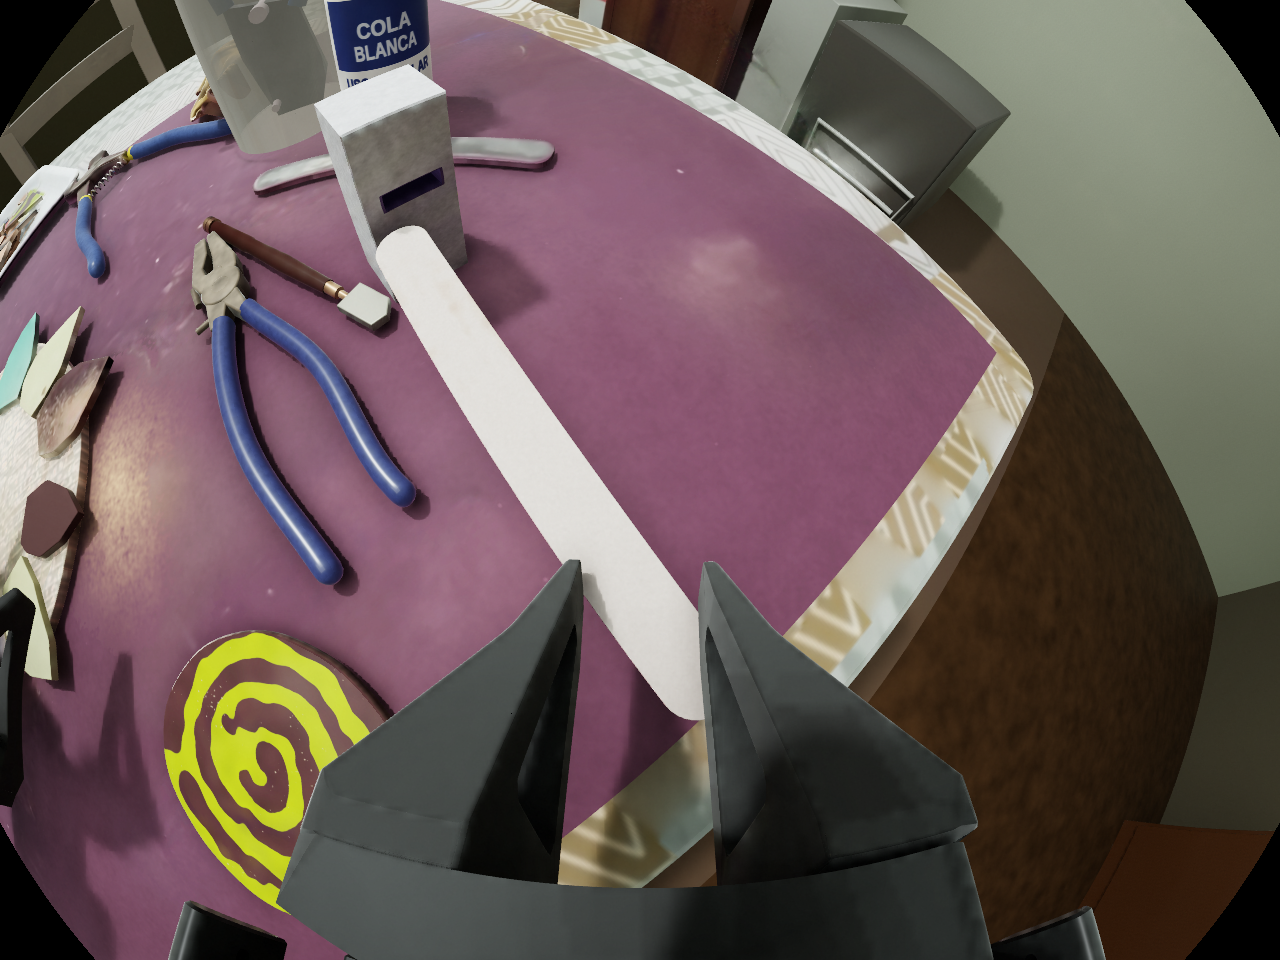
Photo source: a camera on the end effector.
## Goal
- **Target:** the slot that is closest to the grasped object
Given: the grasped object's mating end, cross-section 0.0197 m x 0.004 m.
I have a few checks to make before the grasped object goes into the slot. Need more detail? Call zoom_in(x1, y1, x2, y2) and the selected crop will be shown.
zoom_in(260, 50, 530, 320)
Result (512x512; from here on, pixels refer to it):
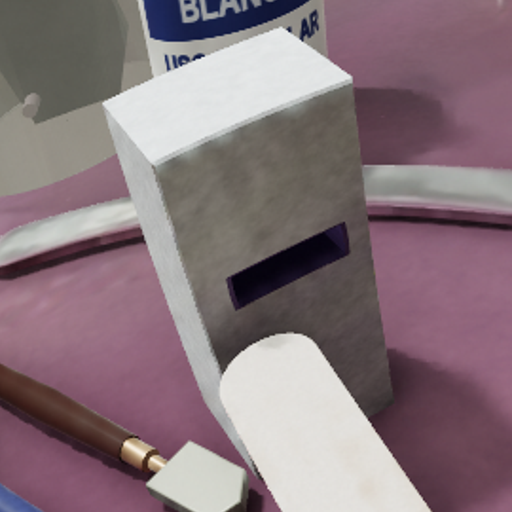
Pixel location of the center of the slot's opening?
[289, 265]
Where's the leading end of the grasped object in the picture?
[255, 351]
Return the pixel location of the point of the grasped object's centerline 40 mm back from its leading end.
[336, 483]
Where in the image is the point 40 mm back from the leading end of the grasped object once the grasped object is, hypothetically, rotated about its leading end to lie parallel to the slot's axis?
[354, 478]
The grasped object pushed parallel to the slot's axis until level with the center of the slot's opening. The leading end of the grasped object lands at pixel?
[231, 320]
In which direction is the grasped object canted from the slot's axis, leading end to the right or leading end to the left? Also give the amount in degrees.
right, 3.8°
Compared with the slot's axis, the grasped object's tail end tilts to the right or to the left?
left
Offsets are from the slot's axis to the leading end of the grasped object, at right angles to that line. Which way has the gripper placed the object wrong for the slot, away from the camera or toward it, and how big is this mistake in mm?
Away from the camera, 1.5 mm.
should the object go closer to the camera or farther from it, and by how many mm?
closer to the camera, 1.5 mm
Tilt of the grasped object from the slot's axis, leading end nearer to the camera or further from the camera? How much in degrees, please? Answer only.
further, 3.2°
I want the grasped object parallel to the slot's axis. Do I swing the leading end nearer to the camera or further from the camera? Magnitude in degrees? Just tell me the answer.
nearer, 3.2°
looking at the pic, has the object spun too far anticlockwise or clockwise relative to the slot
anticlockwise
